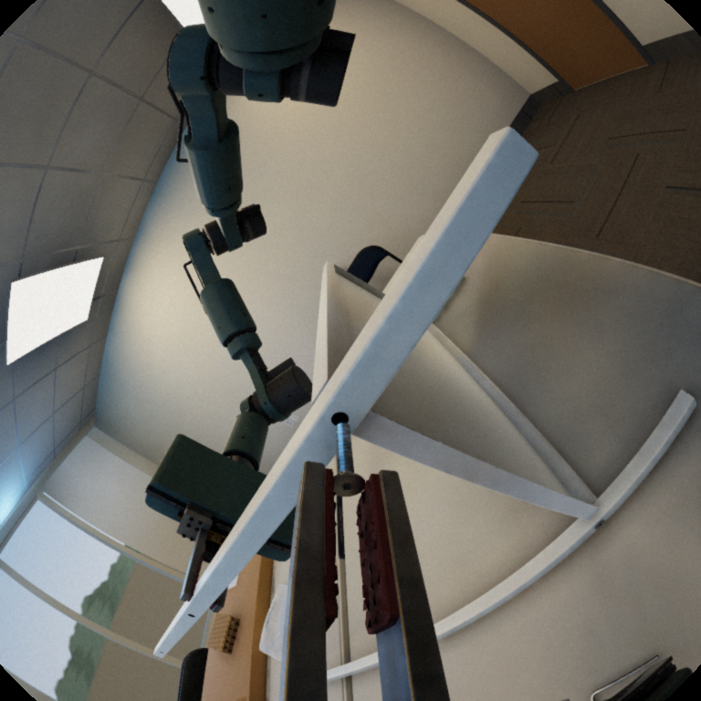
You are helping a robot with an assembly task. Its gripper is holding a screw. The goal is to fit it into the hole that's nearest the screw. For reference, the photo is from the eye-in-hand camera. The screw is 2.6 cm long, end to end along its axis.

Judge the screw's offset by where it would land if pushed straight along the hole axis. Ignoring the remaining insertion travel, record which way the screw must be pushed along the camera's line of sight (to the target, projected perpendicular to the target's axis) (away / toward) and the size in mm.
Away, 2.6 mm

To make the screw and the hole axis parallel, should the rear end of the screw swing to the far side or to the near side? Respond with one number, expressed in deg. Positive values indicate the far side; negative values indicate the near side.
-5.9

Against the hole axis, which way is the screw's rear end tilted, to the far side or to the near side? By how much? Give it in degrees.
Far side, 5.9°

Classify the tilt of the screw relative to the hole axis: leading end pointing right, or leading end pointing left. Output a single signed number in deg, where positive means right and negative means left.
0.7

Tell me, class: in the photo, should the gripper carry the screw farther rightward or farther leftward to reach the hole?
It should carry it farther leftward.

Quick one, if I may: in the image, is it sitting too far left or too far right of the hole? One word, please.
right
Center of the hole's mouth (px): (340, 419)
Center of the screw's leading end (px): (342, 426)
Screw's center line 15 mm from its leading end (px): (345, 458)
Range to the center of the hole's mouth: 11.8 cm
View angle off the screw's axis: 40.7°
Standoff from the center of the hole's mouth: 8.7 mm
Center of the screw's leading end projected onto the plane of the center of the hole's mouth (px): (341, 413)
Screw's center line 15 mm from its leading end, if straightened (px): (345, 455)
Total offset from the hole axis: 2.7 mm
